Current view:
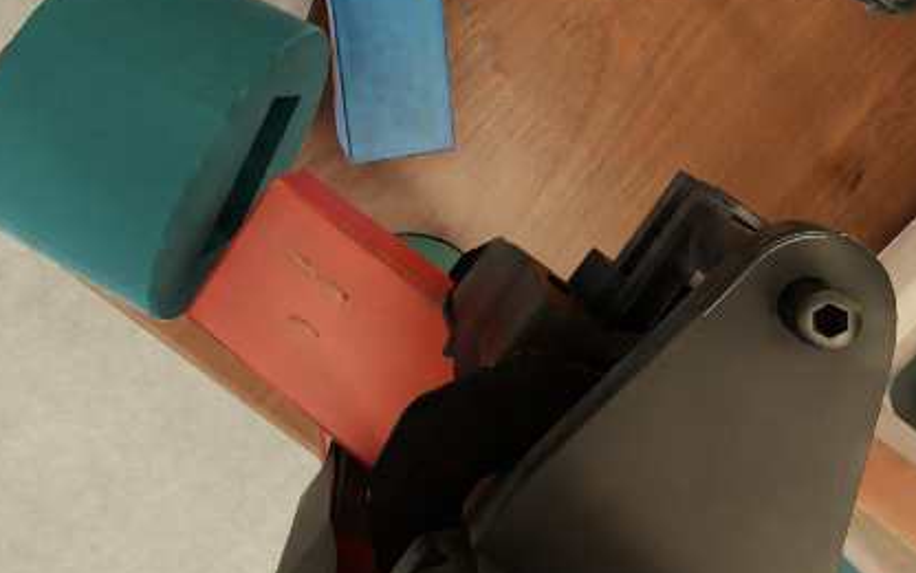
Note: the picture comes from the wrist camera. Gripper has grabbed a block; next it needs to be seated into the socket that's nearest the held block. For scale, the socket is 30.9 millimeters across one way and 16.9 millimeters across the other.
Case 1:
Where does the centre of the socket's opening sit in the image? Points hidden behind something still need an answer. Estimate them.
x=253, y=172

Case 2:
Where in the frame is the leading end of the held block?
x=245, y=237

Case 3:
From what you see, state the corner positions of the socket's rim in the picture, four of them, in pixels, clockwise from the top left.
x=274, y=97, x=302, y=95, x=234, y=238, x=197, y=259

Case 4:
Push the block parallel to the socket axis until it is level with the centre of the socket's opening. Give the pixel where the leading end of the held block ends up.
x=218, y=223

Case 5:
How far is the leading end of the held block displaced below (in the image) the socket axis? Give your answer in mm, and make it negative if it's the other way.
10.4

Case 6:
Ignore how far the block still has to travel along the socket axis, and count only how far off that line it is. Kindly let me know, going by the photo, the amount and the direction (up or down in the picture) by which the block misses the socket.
Down, 10.4 mm

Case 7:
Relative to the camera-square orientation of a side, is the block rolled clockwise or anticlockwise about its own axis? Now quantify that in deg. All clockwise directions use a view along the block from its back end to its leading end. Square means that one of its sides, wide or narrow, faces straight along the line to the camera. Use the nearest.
Anticlockwise, 22°

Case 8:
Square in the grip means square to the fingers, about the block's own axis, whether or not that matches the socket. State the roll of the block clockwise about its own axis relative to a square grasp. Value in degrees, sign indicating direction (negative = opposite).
1

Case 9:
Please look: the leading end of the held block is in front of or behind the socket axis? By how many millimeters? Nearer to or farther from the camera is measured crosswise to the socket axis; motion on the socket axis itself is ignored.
In front, 3.5 mm

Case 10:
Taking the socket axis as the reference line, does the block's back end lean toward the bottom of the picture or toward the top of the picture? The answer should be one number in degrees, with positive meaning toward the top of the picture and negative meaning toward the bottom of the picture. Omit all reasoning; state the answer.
-9

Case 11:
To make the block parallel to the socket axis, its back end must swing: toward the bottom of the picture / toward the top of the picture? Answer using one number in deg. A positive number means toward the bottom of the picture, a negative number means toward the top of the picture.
-9

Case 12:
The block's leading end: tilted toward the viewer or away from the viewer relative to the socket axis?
Away
